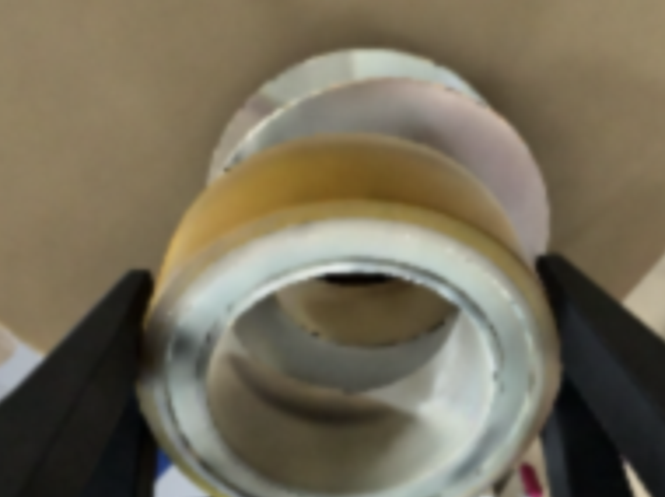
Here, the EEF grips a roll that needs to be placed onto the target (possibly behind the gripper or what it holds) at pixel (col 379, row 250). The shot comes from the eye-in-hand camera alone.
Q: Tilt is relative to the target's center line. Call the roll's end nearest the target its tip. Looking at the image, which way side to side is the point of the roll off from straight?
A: Right
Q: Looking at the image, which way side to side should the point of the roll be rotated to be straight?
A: Left
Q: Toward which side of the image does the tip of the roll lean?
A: Right
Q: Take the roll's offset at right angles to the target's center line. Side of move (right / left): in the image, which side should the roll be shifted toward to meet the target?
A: Right
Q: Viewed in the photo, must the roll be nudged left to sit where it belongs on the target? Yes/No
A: No
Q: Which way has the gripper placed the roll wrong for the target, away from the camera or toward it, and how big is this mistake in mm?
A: Away from the camera, 3 mm.
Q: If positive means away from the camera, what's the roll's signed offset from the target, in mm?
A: +3 mm
